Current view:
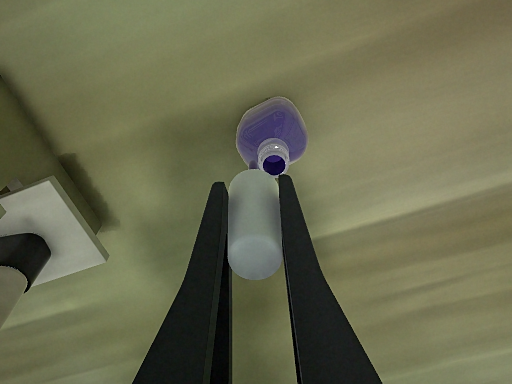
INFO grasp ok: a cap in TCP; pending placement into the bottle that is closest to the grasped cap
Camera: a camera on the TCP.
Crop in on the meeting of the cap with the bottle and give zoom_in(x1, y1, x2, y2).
zoom_in(180, 90, 300, 210)
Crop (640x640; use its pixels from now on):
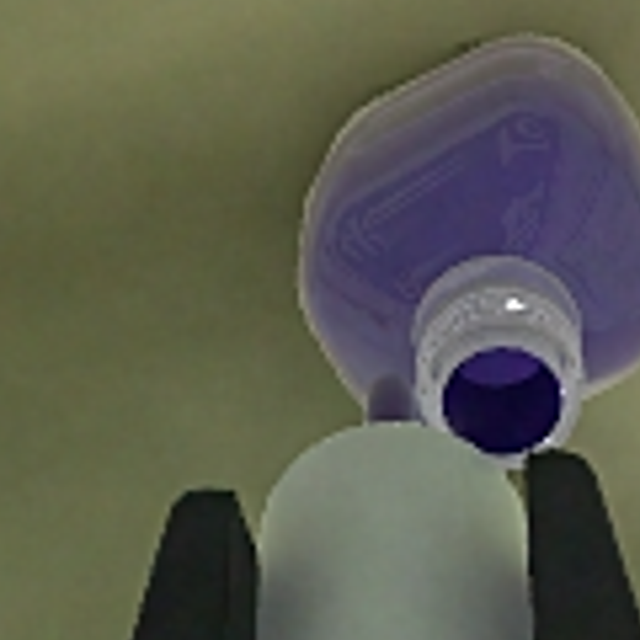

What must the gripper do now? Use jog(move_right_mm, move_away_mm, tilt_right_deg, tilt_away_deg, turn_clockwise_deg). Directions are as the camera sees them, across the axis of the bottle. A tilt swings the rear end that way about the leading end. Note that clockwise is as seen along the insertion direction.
jog(8.4, 2.5, -1, 5, 0)

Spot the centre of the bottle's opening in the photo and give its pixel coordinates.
(502, 403)

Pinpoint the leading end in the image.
(390, 392)

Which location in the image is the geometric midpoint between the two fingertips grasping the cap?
(384, 505)

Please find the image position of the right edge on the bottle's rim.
(561, 401)

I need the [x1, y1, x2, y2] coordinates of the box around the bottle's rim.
[443, 349, 561, 455]

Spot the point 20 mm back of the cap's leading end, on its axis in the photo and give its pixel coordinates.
(392, 498)

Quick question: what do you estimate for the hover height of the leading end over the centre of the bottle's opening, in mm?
2.6

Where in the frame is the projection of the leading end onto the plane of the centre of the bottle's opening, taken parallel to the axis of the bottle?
(391, 377)
